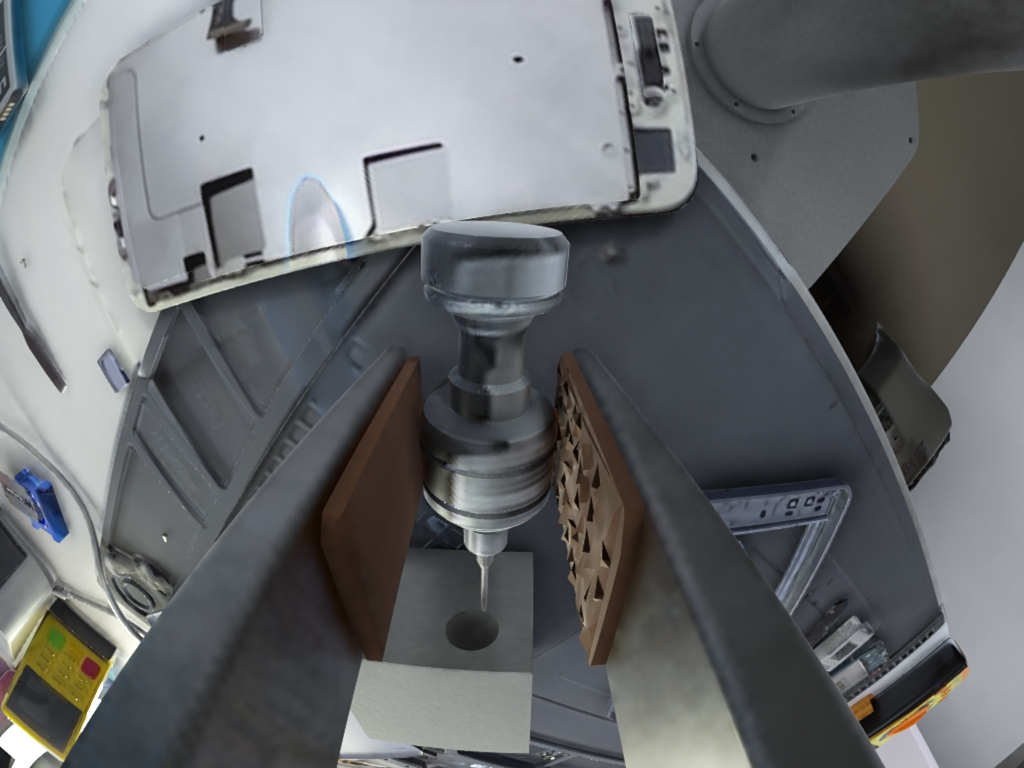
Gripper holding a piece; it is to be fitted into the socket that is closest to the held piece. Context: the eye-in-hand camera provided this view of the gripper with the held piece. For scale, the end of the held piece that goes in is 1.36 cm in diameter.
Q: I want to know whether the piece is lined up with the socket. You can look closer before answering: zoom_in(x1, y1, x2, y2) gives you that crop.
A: zoom_in(340, 460, 620, 740)
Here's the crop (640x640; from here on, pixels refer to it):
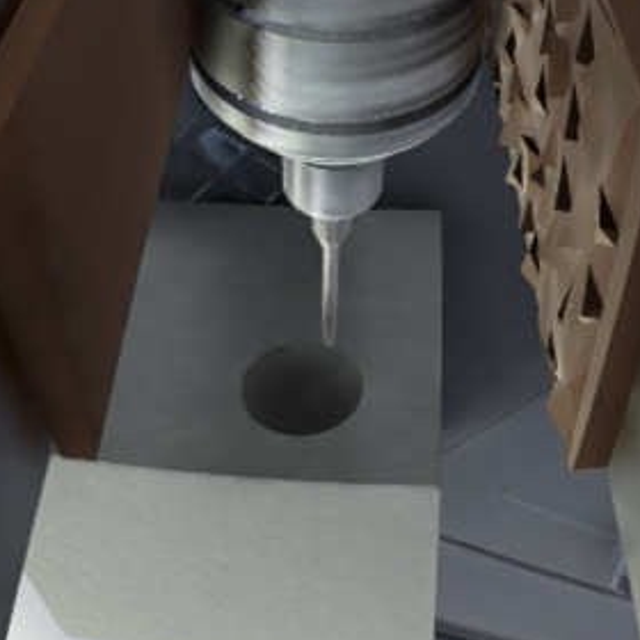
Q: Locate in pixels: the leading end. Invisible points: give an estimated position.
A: (328, 345)
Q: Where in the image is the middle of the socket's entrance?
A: (301, 387)
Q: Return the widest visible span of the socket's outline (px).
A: 123 px
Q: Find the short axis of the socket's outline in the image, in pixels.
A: 93 px
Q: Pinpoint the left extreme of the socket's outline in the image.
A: (240, 391)
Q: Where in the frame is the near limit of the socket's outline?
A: (306, 436)
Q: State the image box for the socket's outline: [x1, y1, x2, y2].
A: [240, 342, 363, 436]
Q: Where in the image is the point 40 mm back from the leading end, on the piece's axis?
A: (335, 86)
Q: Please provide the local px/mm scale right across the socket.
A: 8.6
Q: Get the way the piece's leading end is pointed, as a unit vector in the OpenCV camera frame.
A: [-0.06, 0.89, 0.45]
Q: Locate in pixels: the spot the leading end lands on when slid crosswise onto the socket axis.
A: (297, 355)
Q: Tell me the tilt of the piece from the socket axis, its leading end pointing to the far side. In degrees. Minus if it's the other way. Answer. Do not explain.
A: 4
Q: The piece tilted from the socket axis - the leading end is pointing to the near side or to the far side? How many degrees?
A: far side, 4 degrees
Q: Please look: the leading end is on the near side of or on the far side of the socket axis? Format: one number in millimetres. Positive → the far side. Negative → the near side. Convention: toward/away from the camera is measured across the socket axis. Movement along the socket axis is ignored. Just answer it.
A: 1.2
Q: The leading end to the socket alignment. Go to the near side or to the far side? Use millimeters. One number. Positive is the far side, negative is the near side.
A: -1.2
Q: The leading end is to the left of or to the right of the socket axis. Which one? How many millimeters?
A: right, 3.6 mm
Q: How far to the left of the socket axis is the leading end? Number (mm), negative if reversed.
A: -3.6
